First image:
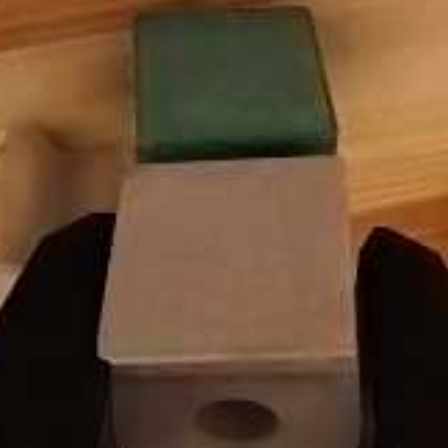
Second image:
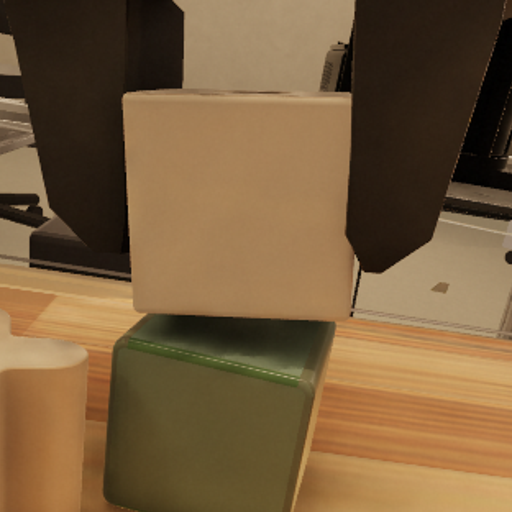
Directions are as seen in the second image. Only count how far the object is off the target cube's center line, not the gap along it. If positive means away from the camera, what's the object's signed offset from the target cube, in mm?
+3 mm
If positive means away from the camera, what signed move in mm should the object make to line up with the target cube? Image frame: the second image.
-3 mm
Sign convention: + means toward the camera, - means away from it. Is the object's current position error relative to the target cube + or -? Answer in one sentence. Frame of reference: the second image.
The error is -.
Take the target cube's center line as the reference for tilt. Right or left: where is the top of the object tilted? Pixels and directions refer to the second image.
left
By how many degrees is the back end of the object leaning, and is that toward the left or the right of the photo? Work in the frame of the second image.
7.5°, toward the left.
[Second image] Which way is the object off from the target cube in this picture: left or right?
right
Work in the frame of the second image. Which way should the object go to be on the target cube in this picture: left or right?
left
